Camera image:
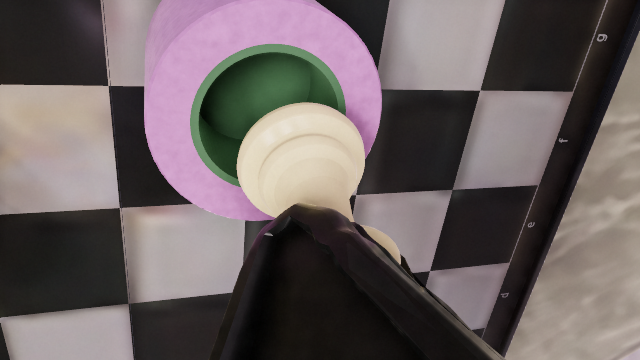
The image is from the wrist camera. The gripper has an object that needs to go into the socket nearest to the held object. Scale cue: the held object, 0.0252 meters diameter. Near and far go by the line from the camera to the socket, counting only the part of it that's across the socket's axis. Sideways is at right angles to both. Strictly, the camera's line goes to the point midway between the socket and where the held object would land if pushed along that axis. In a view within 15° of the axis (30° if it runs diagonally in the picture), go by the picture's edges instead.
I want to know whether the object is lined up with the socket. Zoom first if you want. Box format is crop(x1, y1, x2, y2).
crop(130, 20, 470, 360)
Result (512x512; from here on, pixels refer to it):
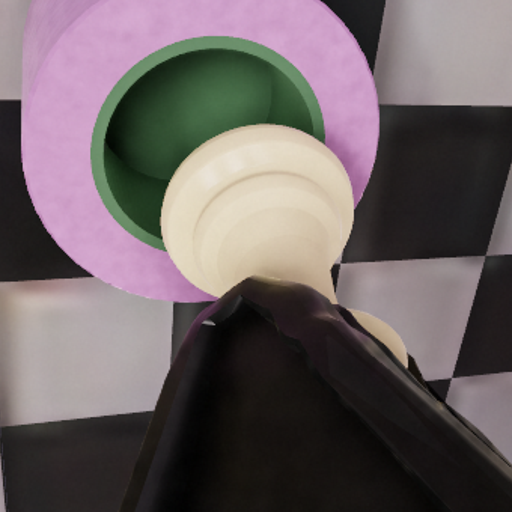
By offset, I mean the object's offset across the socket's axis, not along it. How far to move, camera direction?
9.0 mm toward the camera.
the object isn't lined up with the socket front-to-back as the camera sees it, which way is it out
back, away from the camera
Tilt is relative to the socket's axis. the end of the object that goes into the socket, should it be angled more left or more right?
left
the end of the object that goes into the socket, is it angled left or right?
right
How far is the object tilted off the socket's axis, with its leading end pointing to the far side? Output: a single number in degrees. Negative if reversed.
-2
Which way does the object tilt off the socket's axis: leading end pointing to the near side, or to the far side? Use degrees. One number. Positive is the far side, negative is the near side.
-2
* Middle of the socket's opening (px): (212, 154)
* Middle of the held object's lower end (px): (255, 208)
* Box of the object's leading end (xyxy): [160, 120, 346, 284]
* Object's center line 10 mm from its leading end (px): (272, 250)
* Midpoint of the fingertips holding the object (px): (393, 299)
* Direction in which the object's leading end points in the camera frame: [-0.23, -0.55, 0.80]
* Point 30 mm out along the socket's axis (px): (276, 281)
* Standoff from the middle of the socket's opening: 1.7 mm
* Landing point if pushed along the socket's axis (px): (252, 202)
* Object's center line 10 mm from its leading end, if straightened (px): (276, 245)
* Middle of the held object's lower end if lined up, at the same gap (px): (215, 159)
